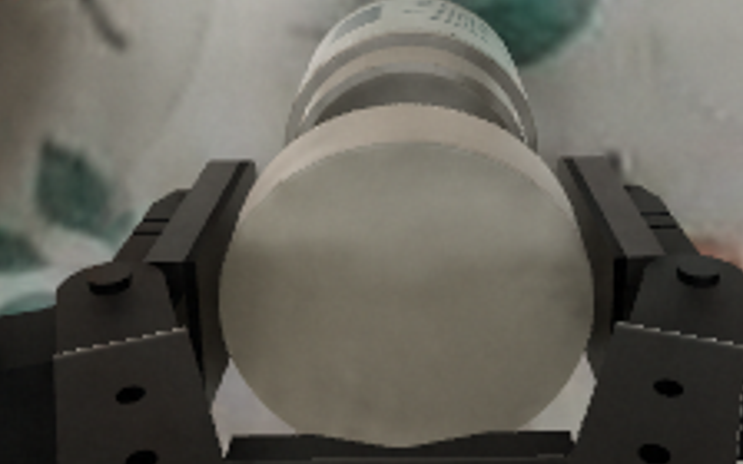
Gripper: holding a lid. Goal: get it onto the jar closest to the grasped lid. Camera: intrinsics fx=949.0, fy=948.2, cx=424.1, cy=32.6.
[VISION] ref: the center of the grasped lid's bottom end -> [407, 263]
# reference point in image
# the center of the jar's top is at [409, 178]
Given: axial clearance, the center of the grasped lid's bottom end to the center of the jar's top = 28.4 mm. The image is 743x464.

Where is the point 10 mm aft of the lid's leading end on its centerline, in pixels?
[406, 303]
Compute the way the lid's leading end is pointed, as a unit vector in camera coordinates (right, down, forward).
[-0.01, -0.31, 0.95]
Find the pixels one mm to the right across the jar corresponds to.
5.7
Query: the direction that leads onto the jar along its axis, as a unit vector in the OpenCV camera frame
[0.00, -0.23, 0.97]
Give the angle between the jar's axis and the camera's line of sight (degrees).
22
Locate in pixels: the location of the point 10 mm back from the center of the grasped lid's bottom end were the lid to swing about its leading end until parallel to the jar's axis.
[406, 297]
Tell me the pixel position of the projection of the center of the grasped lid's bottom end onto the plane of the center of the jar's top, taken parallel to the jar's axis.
[409, 187]
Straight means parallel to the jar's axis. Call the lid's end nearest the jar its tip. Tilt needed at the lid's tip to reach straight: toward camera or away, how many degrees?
Away, 5°
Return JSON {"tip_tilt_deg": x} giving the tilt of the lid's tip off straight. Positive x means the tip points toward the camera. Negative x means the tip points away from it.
{"tip_tilt_deg": 5}
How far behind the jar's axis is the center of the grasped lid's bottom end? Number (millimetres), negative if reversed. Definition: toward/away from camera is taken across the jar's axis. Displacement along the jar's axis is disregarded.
2
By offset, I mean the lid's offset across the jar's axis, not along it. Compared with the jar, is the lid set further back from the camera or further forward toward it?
Further back
